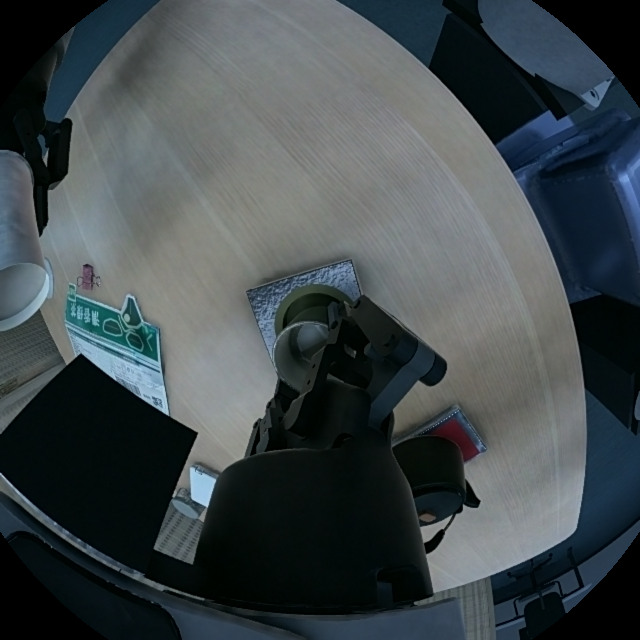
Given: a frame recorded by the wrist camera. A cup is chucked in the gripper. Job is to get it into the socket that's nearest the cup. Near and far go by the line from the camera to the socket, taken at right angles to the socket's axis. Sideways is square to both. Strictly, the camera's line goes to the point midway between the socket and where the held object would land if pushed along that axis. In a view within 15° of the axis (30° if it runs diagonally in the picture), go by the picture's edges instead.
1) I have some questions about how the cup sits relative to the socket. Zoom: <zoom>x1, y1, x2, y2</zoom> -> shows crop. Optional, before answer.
<zoom>230, 260, 400, 430</zoom>
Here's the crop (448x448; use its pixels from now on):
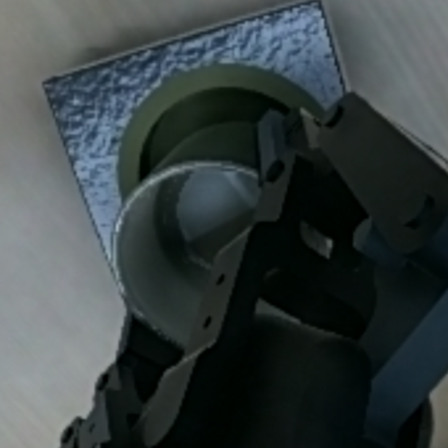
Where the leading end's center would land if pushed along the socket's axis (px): (244, 207)
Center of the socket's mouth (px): (231, 182)
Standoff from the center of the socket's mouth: 2 mm
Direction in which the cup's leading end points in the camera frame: [0.18, -0.30, 0.93]
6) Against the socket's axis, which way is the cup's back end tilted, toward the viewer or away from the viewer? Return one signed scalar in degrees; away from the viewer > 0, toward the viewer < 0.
1
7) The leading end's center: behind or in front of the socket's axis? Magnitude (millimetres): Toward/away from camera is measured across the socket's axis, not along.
5 mm behind
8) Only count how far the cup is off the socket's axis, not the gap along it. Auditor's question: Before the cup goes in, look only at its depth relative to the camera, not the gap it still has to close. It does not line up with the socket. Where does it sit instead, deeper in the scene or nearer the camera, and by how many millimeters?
Deeper in the scene, 5 mm
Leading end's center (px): (243, 210)
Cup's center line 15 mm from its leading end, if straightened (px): (234, 229)
